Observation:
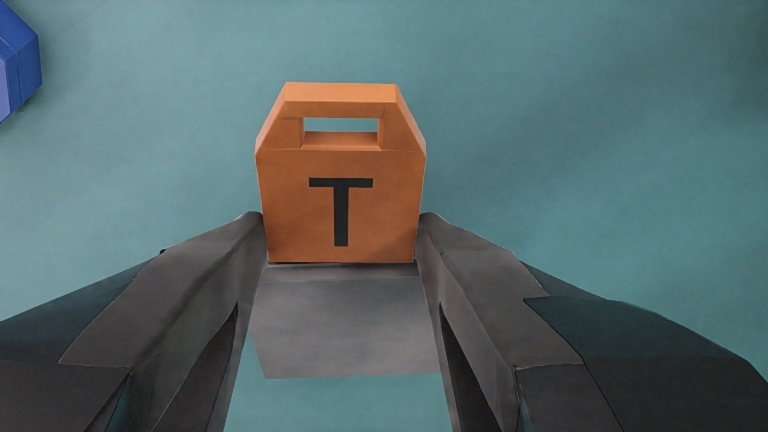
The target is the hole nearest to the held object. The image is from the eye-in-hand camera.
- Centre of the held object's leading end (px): (341, 254)
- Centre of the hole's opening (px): (342, 251)
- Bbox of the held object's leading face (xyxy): [268, 245, 413, 263]
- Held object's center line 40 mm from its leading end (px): (341, 125)
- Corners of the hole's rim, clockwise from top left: (269, 242), (414, 237), (416, 260), (268, 264)
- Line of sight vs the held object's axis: 33°
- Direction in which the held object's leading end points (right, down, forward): [-0.04, 0.59, 0.81]
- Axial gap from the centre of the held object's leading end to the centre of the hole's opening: 2.3 mm
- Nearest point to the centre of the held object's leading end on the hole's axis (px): (341, 244)
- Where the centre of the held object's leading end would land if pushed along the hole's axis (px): (342, 260)

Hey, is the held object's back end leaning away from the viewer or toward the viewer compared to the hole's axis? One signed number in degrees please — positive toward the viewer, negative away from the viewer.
1

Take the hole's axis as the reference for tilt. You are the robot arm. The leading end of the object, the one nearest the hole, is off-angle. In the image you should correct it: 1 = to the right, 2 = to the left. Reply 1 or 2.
1

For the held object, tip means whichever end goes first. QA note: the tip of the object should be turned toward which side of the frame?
Right

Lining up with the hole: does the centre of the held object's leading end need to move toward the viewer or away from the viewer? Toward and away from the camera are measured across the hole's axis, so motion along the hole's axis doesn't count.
Away

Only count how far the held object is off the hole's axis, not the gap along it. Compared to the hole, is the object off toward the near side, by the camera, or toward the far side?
Toward the near side, 2.4 mm.
